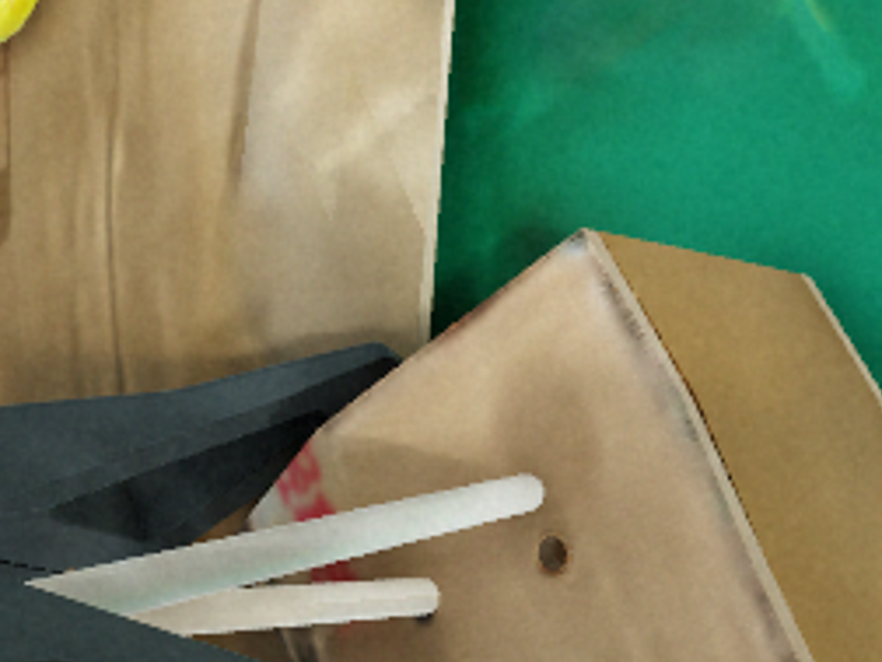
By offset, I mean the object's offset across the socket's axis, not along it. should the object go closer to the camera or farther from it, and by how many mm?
closer to the camera, 1.8 mm
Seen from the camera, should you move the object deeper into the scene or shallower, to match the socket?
Shallower
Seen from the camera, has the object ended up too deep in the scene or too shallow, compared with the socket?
Too deep
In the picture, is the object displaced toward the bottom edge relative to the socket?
No
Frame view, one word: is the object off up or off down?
up
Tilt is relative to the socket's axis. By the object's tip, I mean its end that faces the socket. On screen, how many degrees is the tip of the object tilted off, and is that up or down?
4°, up
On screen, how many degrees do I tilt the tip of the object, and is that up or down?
4°, down
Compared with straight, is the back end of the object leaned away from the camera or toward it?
Toward the camera
